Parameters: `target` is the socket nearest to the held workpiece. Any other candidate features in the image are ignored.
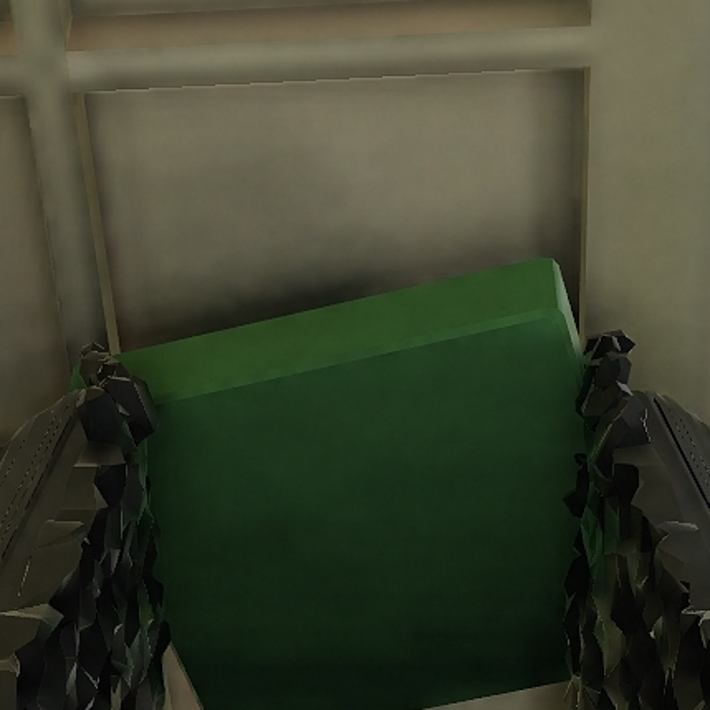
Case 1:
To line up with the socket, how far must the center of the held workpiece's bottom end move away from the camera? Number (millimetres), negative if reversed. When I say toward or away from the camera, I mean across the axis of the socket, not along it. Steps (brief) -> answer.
Leading end at (375, 489), socket at (343, 286)
Gap along the axis ≈ 10.2 mm
Pushed straight in, it lands at (374, 371)
Its miss has a component of 84.9 px further from the camera
Scale that way ≈ 13.78 px/mm
Offset = 84.9 / 13.78 = 6.2 mm
So: -6.2

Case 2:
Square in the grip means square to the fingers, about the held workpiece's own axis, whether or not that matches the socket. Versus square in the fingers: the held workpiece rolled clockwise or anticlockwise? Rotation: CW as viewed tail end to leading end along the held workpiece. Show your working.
Across its leading end, its midline runs from (150, 537) to (608, 439)
Square in the fingers, that would run from (137, 488) to (612, 489)
So it's rolled about 16° anticlockwise
So: anticlockwise

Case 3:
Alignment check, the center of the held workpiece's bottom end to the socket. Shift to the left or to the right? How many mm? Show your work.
Leading end at (375, 489), socket at (343, 286)
Gap along the axis ≈ 10.2 mm
Pushed straight in, it lands at (374, 371)
Its miss has a component of 30.3 px to the right
Scale that way ≈ 17.5 px/mm
Offset = 30.3 / 17.5 = 1.7 mm
So: 1.7 mm left

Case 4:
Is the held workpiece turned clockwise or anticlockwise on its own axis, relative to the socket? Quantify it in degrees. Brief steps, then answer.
Across its leading end, its midline runs from (150, 537) to (608, 439)
Matched to the socket, that would run from (138, 498) to (613, 479)
So it's rolled about 13° anticlockwise
So: 13 degrees anticlockwise
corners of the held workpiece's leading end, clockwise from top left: (68, 361), (554, 250), (654, 605), (223, 692)
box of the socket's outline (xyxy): [66, 64, 592, 479]
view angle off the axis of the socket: 37 degrees
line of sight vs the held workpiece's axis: 42 degrees
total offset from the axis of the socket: 6.4 mm
